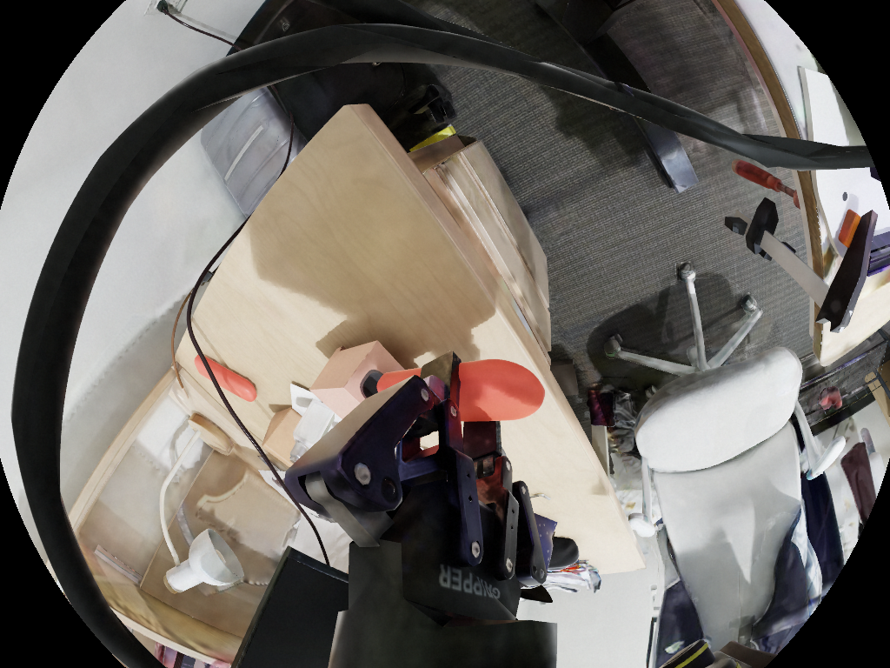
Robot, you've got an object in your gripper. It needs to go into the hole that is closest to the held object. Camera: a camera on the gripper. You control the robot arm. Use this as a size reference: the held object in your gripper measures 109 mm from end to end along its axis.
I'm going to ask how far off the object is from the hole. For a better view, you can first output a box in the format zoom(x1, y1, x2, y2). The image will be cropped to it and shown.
zoom(310, 230, 620, 540)
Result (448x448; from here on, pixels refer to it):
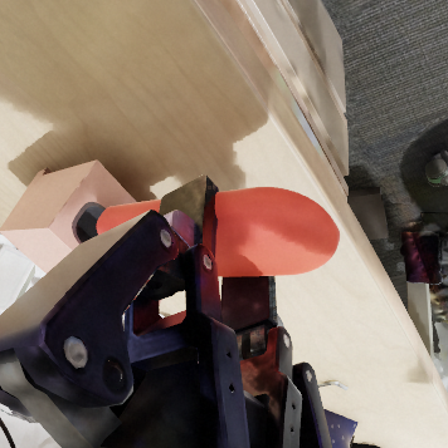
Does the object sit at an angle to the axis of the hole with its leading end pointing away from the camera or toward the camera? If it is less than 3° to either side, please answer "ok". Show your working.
If it were straight, the object would be seen about 37° from end-on
It's seen about 36° from end-on
Its rear end leans 37 - 36 = 1° toward the camera, so its leading end points away from the camera
Answer: ok
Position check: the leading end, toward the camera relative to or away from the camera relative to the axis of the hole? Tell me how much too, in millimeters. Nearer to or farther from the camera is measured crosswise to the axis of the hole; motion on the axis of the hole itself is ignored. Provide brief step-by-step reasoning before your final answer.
Leading end at (128, 241), hole at (111, 243)
Gap along the axis ≈ 12.6 mm
Pushed straight in, it lands at (113, 242)
Its miss has a component of 3.0 px away from the camera
Scale that way ≈ 1.63 px/mm
Offset = 3.0 / 1.63 = 1.8 mm
Answer: 1.8 mm away
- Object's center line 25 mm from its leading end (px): (162, 240)
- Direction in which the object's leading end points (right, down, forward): [-0.70, 0.17, 0.69]
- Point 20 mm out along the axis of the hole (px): (135, 242)
